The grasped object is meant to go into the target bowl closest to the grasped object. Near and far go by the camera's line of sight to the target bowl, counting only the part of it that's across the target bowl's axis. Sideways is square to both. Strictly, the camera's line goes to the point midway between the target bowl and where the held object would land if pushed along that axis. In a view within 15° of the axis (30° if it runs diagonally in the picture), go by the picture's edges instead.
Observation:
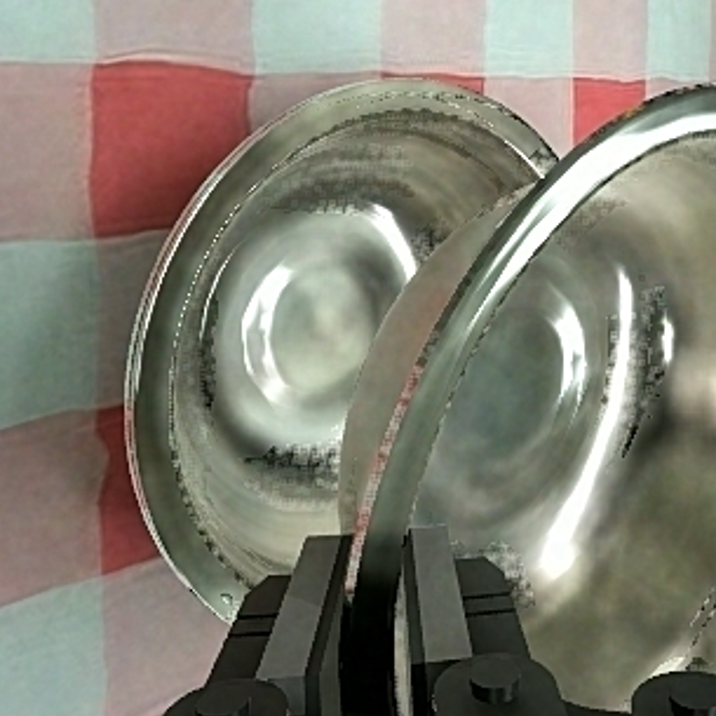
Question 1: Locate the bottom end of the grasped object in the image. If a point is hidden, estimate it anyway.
(503, 395)
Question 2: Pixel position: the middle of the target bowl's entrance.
(413, 362)
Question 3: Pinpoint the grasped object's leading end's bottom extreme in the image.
(433, 572)
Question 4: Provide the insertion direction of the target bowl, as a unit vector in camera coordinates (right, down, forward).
[-0.64, -0.02, 0.76]
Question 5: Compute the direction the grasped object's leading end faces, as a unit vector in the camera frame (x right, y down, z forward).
[-0.66, -0.15, 0.73]
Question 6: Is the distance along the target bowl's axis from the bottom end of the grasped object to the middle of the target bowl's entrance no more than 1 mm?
No
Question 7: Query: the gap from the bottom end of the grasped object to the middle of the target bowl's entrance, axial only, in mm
39.0 mm
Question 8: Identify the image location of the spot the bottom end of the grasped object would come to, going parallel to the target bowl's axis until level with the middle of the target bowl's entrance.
(391, 357)
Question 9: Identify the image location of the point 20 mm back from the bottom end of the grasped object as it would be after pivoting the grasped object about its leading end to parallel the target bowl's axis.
(576, 420)
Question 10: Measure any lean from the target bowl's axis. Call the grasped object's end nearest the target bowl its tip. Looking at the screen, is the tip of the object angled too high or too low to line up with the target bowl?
Too high
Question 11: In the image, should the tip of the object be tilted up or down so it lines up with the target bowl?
down
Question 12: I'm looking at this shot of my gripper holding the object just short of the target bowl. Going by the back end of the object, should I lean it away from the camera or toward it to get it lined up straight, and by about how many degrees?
Toward the camera, 5°
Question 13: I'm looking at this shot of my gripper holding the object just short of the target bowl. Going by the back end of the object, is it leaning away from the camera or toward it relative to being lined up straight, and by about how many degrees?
Away from the camera, 5°
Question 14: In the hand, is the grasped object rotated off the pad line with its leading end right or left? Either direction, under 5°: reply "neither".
Left
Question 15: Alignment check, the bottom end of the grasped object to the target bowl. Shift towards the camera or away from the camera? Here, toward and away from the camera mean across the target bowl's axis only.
Away
